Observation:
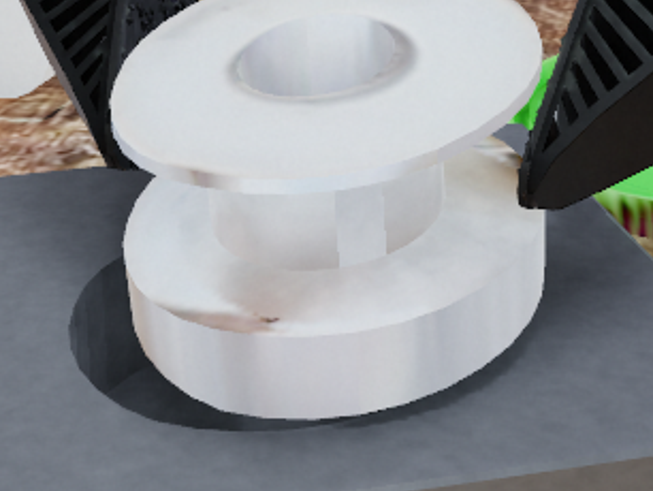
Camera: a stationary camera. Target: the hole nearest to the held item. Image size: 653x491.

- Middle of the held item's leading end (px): (326, 277)
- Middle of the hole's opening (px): (266, 314)
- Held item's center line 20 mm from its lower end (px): (317, 139)
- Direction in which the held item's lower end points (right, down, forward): [0.08, 0.84, 0.54]
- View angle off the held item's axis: 54 deg
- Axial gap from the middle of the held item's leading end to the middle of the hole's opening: 5.4 mm
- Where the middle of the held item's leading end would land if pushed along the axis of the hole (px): (326, 315)
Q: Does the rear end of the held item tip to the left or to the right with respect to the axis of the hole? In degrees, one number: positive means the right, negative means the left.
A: -4
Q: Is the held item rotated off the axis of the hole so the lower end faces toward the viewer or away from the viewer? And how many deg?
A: Away, 8 deg
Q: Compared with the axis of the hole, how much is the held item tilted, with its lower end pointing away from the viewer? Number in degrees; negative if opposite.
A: 8
